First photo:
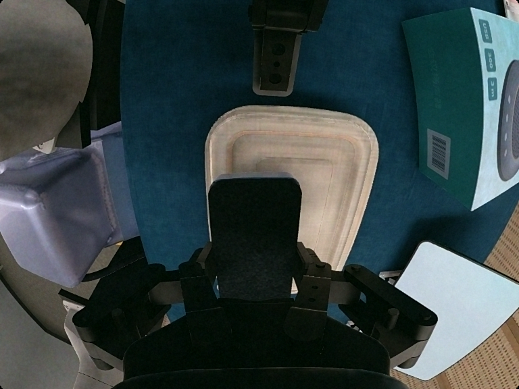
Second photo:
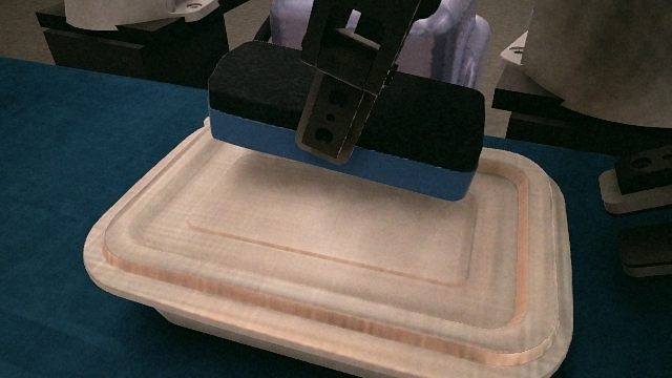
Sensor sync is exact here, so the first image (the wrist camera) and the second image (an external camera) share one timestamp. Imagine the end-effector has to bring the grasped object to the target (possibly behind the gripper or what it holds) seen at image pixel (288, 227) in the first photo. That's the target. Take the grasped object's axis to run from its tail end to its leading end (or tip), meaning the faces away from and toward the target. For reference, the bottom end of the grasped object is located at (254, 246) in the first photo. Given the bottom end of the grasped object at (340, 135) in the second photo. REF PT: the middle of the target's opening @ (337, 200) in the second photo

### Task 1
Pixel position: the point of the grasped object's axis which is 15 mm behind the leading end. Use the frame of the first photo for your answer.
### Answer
(254, 258)
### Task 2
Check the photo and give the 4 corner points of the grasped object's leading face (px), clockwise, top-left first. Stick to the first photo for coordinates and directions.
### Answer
(212, 171), (296, 171), (284, 297), (224, 297)
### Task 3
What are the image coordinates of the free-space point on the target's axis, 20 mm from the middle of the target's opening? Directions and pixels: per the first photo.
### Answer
(291, 244)
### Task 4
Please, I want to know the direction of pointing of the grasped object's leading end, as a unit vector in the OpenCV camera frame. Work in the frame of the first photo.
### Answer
[-0.03, -0.36, 0.93]
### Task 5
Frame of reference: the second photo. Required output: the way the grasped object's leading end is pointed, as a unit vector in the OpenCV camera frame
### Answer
[-0.10, 0.77, 0.63]
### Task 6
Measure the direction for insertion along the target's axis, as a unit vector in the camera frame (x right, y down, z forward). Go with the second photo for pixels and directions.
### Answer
[0.03, 0.79, 0.61]
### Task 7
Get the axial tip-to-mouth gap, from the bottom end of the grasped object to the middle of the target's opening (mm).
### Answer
14.3
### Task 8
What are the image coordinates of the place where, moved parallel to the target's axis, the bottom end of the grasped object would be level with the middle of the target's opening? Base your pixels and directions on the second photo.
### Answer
(341, 162)
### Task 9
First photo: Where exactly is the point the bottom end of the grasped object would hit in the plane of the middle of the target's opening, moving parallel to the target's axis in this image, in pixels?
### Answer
(254, 234)
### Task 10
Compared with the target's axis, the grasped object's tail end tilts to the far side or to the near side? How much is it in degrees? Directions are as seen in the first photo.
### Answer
8° to the near side
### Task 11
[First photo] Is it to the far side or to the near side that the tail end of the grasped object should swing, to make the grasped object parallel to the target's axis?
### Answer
Far side
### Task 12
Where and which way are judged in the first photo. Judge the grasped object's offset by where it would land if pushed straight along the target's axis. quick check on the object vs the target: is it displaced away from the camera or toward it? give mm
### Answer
away from the camera, 2.6 mm
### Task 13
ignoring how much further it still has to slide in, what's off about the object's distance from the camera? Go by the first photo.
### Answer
it's too far
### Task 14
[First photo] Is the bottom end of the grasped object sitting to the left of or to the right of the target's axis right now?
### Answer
Left
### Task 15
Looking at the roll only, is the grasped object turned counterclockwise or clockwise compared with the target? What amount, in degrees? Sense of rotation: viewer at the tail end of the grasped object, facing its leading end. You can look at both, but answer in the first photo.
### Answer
2° counterclockwise
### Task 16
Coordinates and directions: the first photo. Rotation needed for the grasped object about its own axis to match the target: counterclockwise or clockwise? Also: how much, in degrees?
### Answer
2° clockwise
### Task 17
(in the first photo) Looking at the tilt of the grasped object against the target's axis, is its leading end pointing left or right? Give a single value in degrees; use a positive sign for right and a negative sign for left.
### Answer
-1
